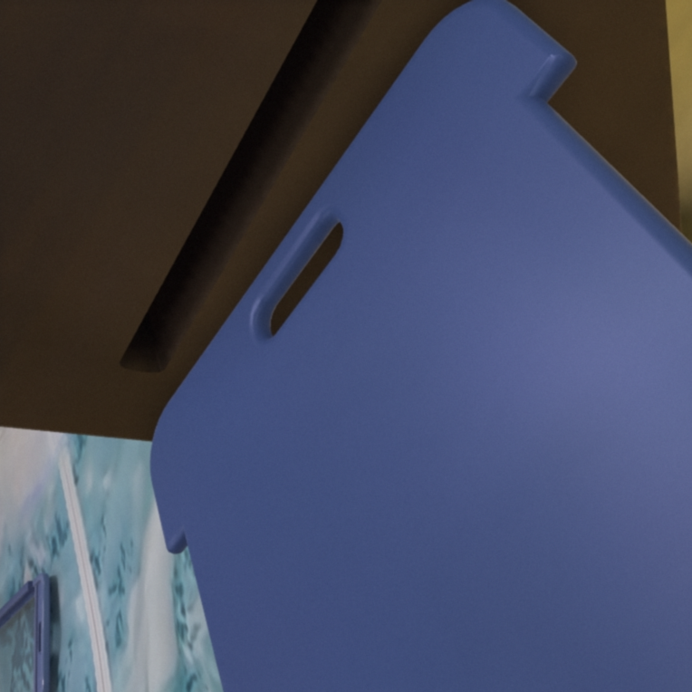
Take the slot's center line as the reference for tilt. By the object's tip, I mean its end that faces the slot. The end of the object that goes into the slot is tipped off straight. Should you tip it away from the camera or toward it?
toward
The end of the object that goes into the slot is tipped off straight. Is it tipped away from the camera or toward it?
away
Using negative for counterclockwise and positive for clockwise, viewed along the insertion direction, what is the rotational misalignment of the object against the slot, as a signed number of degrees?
+4°
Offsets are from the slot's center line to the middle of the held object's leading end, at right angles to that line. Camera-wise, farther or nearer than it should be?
Nearer
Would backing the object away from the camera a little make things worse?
No
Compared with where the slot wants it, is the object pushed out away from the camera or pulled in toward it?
Pulled in
